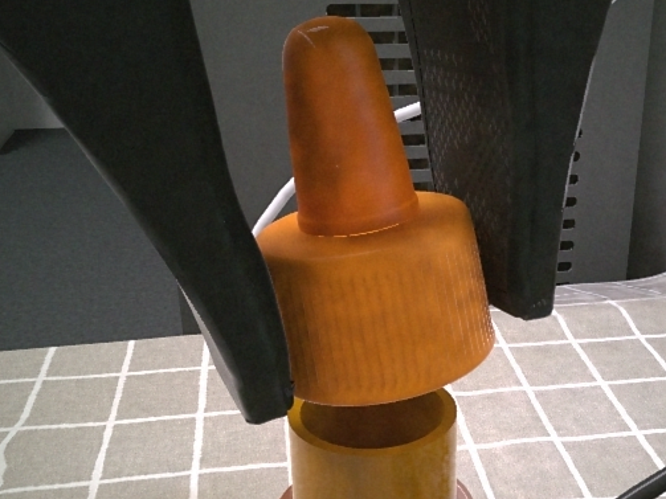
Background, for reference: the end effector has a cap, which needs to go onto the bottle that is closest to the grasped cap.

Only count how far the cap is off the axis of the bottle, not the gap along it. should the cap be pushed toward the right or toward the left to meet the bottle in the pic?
toward the left

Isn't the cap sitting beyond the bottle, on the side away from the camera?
No

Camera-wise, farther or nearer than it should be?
Nearer

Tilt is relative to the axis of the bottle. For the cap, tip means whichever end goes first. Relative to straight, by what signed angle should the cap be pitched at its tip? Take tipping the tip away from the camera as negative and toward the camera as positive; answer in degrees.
-3°

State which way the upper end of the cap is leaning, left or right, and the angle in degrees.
Left, 9 degrees

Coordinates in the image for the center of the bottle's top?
(373, 409)

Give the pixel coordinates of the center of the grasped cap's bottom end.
(385, 353)

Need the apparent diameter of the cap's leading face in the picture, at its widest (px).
225 px

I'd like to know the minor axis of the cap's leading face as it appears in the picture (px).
92 px

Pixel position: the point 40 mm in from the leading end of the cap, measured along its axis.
(332, 67)

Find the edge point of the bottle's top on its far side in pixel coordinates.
(373, 369)

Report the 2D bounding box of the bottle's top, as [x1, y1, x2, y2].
[288, 369, 457, 455]

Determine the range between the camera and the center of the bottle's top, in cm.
13.8 cm

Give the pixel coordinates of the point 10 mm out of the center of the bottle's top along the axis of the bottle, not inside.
(372, 349)

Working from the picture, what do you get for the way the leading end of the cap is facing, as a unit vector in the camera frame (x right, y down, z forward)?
[0.13, 0.92, 0.38]

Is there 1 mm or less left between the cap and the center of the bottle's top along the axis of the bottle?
no

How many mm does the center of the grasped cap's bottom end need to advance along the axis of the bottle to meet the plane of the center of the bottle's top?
10.3 mm

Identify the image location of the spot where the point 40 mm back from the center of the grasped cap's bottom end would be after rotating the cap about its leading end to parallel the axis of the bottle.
(381, 65)

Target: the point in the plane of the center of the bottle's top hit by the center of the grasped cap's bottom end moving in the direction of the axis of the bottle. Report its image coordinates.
(386, 416)

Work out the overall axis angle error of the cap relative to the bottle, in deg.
9°
